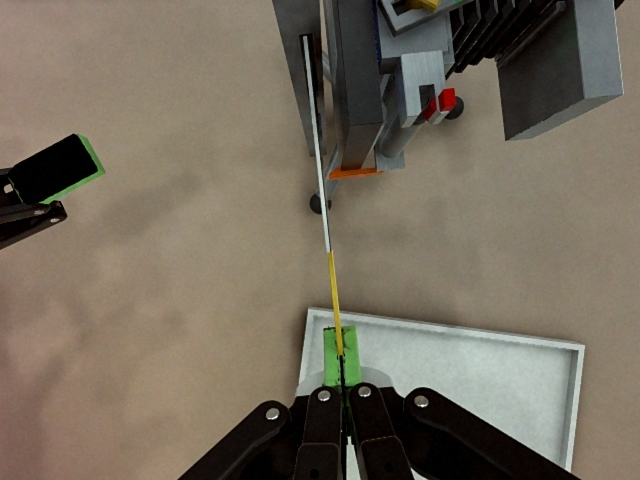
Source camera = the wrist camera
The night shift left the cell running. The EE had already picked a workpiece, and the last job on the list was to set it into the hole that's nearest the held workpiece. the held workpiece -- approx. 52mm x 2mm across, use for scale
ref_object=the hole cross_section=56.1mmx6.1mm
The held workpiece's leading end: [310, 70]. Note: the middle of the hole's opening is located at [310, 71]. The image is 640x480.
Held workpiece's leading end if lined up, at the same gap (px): [310, 72]
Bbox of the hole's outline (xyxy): [298, 32, 319, 98]
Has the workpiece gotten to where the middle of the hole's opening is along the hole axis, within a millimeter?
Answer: Yes
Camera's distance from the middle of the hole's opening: 17.8 cm
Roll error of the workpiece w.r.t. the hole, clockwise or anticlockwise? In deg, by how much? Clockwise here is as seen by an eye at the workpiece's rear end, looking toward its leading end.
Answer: Anticlockwise, 1°
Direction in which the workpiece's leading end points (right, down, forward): [-0.11, -0.99, 0.02]
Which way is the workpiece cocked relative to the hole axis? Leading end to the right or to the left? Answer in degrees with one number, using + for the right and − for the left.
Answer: 0
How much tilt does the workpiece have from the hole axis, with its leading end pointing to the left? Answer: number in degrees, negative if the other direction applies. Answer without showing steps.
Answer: 0
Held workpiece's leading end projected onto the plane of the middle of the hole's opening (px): [310, 69]
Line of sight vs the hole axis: 61°
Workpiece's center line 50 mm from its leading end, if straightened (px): [321, 172]
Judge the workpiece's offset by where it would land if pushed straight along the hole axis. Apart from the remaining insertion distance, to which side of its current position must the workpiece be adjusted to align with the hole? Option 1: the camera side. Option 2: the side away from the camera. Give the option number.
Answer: 2
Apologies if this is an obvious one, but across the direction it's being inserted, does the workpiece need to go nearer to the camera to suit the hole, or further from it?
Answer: further
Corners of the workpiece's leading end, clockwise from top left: [303, 35], [307, 35], [316, 95], [312, 95]
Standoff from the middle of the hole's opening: 1 mm
